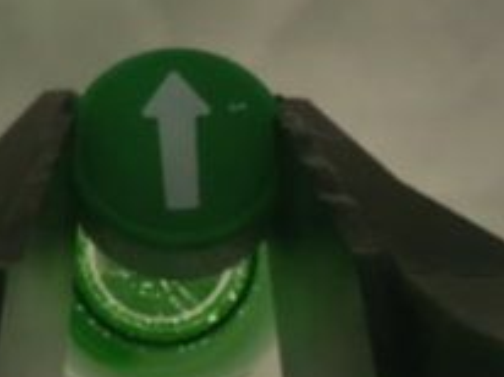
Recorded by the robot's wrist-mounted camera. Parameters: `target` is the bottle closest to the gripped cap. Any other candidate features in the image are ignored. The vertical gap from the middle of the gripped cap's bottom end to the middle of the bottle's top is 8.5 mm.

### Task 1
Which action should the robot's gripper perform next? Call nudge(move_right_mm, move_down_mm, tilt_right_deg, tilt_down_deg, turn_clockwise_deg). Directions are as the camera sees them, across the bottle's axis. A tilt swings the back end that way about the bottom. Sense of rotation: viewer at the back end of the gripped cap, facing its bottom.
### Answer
nudge(-2.0, 8.6, 0, 19, 0)
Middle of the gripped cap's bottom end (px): [175, 180]
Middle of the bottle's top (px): [161, 245]
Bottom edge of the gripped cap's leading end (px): [177, 282]
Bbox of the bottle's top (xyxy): [77, 162, 246, 331]
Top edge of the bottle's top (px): [160, 161]
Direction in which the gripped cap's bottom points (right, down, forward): [0.04, 0.46, 0.89]
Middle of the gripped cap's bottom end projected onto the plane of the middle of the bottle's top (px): [174, 186]
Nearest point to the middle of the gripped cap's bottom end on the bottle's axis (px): [162, 242]
